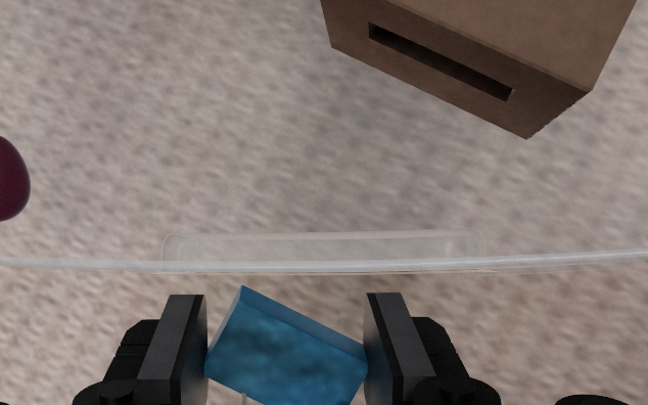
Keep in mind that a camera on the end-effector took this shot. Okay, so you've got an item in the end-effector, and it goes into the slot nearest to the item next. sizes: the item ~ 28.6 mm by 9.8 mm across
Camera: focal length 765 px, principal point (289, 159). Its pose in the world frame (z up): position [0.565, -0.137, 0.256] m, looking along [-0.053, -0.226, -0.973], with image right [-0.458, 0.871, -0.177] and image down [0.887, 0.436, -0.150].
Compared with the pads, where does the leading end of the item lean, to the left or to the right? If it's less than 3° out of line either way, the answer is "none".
Right
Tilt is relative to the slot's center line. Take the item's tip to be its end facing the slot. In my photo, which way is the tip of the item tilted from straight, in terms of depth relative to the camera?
Toward the camera
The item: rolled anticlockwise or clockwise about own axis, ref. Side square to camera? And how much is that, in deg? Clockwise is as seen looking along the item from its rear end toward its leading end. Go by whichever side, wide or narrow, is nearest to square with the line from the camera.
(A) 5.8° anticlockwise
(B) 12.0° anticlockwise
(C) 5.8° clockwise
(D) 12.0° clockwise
D
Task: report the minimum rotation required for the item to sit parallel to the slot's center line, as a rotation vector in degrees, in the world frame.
[0, -12, 3]
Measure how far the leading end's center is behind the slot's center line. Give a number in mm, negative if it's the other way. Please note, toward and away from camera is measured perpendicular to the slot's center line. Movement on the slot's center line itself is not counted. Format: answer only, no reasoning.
0.2
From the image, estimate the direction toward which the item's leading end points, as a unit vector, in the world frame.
[-0.98, 0.06, 0.20]
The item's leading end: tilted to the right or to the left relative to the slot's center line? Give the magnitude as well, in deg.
Right, 2.0°
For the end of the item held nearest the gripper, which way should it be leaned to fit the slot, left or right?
right
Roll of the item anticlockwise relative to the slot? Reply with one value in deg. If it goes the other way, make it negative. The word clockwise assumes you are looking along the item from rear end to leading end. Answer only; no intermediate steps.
-14.1
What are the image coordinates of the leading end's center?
(305, 323)
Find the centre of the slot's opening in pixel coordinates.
(438, 62)
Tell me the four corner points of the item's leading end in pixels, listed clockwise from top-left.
(242, 283), (367, 345), (372, 365), (239, 300)
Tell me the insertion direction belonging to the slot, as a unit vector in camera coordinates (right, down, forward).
[0.46, -0.89, 0.05]
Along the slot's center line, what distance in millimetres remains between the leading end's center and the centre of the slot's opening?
58.2 mm
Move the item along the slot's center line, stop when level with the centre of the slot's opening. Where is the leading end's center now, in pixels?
(438, 62)
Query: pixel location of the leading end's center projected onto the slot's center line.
(305, 323)
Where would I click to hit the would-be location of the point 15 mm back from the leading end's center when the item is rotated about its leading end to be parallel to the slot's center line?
(270, 392)
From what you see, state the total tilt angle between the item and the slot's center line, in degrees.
12.3°
